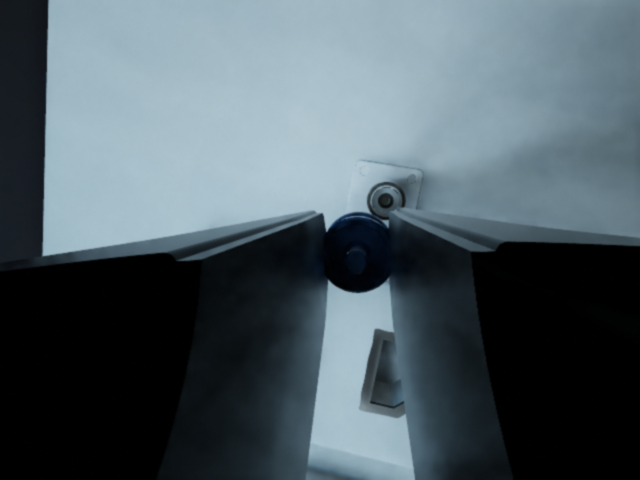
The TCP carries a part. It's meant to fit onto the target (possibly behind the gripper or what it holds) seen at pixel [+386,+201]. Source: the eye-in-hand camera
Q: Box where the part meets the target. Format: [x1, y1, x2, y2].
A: [280, 180, 440, 340]
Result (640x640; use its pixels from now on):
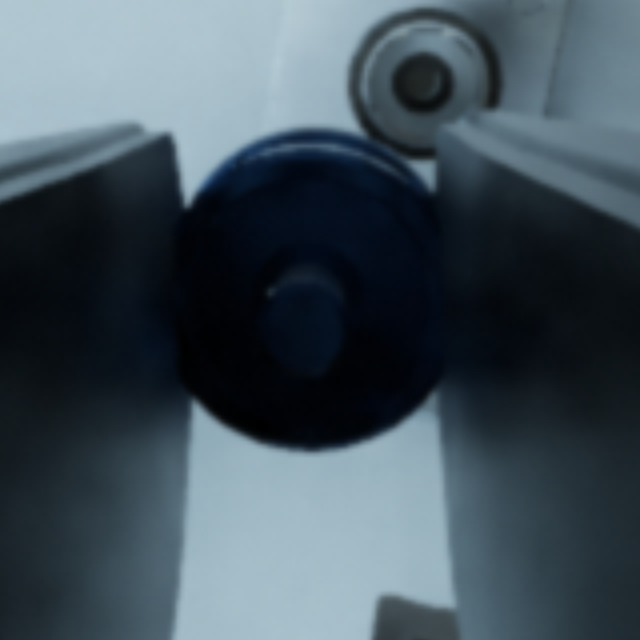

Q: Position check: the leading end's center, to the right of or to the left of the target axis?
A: left

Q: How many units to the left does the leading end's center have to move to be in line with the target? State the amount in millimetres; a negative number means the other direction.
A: -6

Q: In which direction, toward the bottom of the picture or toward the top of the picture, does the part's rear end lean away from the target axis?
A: up

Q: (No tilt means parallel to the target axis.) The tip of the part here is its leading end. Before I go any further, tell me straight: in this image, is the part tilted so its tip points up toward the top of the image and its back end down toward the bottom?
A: No

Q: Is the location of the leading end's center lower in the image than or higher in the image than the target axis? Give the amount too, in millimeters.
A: 9 mm lower

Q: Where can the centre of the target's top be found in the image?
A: [424, 85]

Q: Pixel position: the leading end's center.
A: [313, 260]

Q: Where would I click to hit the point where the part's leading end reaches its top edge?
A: [316, 126]

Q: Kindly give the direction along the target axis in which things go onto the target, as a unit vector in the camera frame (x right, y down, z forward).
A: [0.14, -0.16, 0.98]

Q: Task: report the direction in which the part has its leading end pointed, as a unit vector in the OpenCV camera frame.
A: [0.13, -0.10, 0.99]

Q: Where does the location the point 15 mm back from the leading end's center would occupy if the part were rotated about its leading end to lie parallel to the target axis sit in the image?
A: [303, 323]

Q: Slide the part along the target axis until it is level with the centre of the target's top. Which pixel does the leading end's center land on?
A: [317, 237]

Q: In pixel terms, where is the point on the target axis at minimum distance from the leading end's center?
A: [432, 92]
